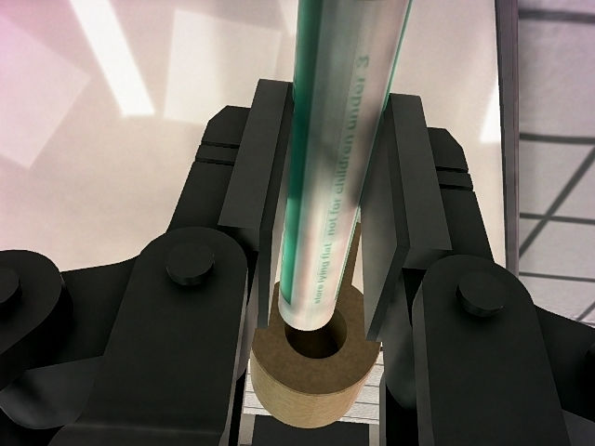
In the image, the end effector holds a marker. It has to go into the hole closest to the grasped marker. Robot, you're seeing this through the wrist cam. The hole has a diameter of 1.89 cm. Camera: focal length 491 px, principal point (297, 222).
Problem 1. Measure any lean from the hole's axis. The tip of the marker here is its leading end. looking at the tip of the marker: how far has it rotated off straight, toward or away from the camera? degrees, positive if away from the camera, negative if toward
-2°
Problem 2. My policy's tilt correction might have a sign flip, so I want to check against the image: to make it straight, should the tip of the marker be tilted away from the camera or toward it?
The tip should be tilted away from the camera.
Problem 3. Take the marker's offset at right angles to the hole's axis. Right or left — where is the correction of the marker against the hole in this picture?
Right
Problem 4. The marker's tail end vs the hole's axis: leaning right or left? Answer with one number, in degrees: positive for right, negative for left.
-1
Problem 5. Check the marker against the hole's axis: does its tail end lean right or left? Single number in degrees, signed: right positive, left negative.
-1
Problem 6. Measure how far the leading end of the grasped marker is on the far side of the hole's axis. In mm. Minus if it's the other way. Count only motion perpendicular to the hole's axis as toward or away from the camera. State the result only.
-3
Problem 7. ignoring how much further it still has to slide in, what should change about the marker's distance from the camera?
make it farther
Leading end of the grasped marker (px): (305, 307)
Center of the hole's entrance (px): (315, 328)
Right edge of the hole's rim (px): (346, 335)
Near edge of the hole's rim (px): (310, 358)
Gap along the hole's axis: 17 mm
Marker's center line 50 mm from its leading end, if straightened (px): (327, 185)
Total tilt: 2 degrees
